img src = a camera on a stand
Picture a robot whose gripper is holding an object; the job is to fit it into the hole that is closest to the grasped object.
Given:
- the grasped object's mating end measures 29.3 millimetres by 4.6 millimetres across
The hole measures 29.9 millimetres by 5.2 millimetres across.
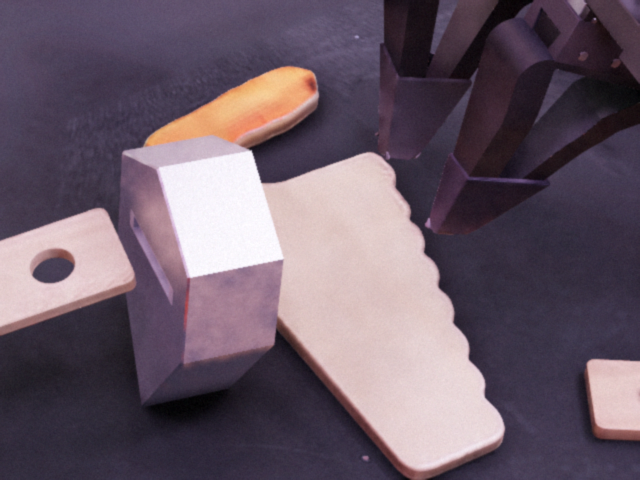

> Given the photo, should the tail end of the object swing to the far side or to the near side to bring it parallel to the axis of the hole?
near side
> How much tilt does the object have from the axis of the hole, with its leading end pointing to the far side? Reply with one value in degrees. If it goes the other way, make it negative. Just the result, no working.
-9
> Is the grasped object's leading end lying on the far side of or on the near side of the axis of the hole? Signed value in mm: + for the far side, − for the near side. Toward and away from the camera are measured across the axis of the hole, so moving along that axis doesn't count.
6.0
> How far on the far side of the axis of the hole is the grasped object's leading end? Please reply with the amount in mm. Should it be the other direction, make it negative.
6.0
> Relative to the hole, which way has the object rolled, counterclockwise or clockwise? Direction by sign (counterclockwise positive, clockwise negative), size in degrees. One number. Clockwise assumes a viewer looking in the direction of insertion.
-5
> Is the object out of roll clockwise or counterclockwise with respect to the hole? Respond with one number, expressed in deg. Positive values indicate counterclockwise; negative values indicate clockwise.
-5
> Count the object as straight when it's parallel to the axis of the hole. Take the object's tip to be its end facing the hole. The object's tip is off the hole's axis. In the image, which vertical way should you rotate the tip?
Down
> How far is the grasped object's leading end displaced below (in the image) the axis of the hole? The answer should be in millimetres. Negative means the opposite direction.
-4.4
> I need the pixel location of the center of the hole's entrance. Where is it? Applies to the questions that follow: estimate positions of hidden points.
(151, 256)
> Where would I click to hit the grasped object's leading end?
(121, 246)
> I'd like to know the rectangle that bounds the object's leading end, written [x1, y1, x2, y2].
[104, 205, 139, 287]
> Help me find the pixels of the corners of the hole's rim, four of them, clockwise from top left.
(134, 215), (169, 284), (168, 298), (133, 229)
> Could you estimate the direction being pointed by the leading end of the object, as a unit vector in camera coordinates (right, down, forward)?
[0.93, -0.32, 0.19]
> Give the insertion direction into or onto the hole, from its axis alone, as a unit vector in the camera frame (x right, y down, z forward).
[0.92, -0.18, 0.34]
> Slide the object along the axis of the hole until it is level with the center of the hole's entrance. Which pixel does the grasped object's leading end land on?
(142, 242)
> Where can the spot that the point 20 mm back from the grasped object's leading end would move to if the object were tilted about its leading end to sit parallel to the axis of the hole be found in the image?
(52, 259)
